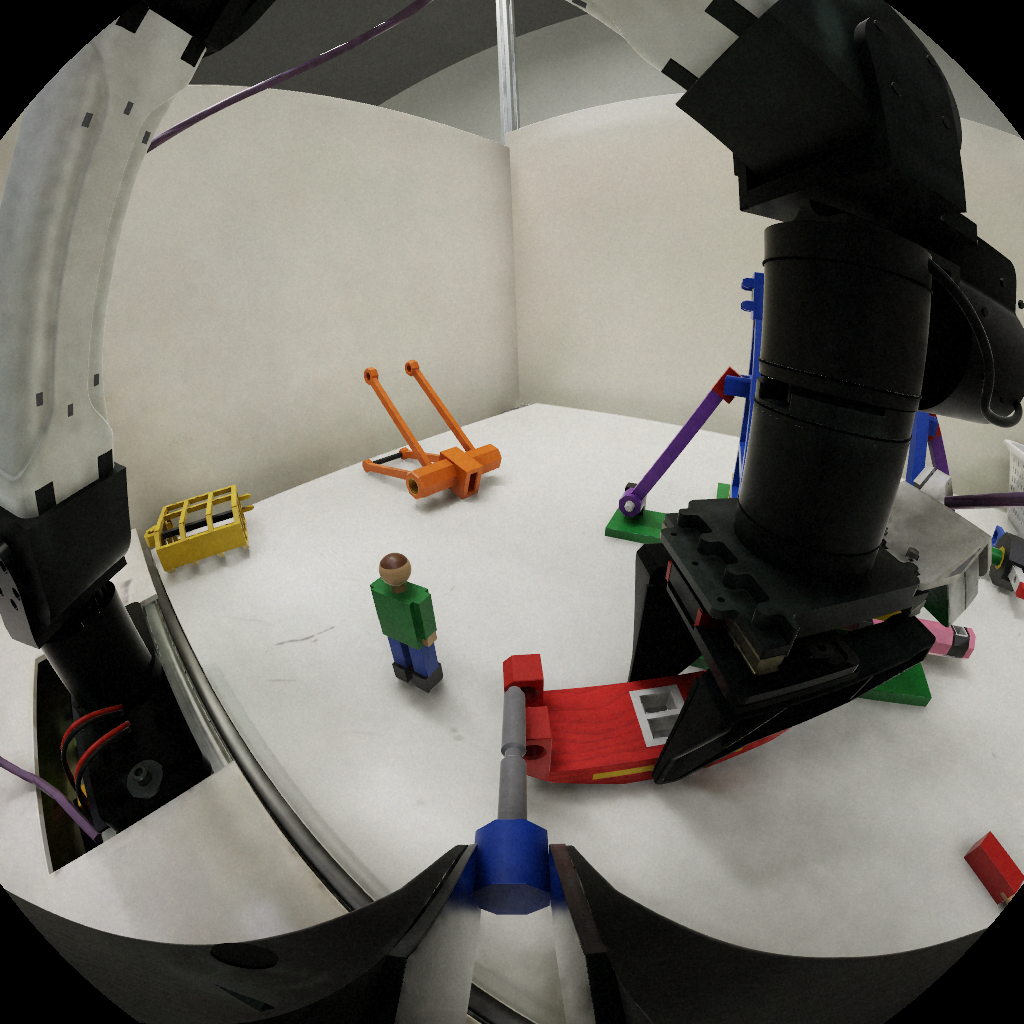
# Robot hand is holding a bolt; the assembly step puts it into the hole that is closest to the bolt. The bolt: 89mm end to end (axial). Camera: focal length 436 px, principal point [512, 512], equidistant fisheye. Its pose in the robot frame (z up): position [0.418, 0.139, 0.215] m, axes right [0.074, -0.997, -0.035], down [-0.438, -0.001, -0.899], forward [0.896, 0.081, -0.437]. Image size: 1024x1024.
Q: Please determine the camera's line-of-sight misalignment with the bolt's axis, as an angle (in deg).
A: 36
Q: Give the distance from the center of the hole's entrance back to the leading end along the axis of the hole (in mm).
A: 5.8
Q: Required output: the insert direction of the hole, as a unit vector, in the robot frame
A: [0.99, 0.13, 0.02]
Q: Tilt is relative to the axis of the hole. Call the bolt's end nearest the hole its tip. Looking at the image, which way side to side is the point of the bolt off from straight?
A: Right
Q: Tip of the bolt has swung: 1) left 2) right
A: 2
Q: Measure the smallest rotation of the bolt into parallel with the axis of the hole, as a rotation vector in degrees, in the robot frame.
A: [2, -15, 3]
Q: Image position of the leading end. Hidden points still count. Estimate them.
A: [514, 690]
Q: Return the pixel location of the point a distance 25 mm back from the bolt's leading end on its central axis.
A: [513, 732]
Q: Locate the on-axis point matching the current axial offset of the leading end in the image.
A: [527, 705]
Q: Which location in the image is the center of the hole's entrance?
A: [526, 694]
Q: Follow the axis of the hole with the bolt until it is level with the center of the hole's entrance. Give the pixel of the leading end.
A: [513, 679]
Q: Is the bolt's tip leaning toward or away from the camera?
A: It's leaning away from the camera.
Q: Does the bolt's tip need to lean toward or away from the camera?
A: It needs to lean toward the camera.
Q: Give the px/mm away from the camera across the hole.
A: 1.5
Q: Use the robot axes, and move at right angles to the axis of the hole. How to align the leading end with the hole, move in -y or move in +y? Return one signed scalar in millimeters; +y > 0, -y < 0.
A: -4.8
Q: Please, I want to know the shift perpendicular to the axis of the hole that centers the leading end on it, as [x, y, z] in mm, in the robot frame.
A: [0.8, -4.8, -9.9]
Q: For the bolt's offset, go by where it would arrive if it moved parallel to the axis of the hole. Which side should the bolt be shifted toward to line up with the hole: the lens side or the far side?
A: the far side
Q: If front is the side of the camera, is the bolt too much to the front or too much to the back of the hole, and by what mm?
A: Too much to the front, 10.0 mm.
